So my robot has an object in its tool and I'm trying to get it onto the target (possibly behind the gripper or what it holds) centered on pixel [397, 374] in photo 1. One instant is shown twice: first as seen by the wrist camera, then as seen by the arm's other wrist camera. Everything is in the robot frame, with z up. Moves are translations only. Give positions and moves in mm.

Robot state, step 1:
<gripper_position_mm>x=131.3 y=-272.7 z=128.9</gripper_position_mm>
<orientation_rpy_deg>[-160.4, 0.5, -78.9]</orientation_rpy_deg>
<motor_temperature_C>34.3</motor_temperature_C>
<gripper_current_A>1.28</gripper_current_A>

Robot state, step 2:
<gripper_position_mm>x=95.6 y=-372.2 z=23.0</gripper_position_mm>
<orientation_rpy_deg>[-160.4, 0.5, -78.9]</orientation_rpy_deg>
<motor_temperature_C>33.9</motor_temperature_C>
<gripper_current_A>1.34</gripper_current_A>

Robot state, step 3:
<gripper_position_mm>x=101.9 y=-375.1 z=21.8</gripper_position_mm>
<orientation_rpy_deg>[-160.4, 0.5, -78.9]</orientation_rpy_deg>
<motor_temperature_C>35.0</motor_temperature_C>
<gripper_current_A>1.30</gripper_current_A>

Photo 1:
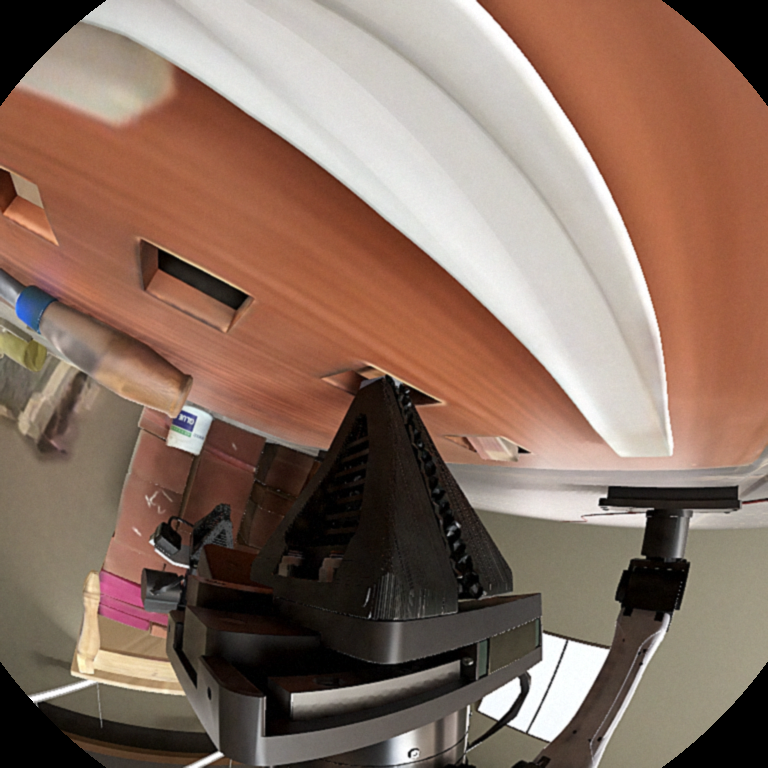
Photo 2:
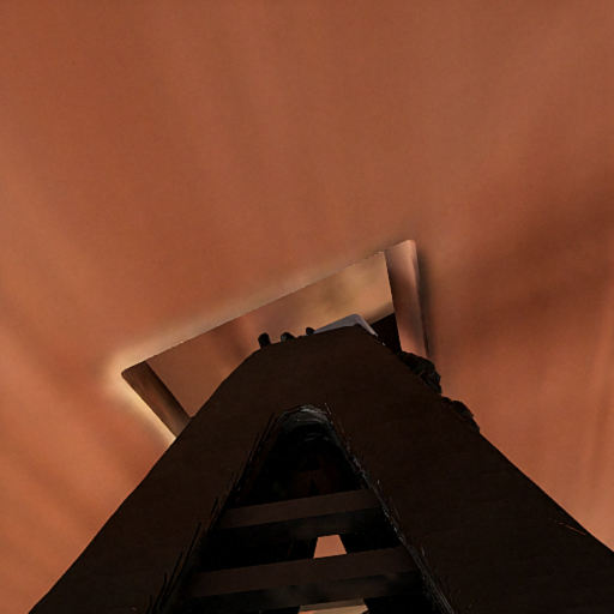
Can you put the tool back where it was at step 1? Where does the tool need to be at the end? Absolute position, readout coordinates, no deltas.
x=131.3 y=-272.7 z=128.9
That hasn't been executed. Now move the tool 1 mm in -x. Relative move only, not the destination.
x=-1.0 y=0.0 z=0.0
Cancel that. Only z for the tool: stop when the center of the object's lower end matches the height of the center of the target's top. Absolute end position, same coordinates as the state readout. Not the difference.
x=101.9 y=-375.1 z=18.1
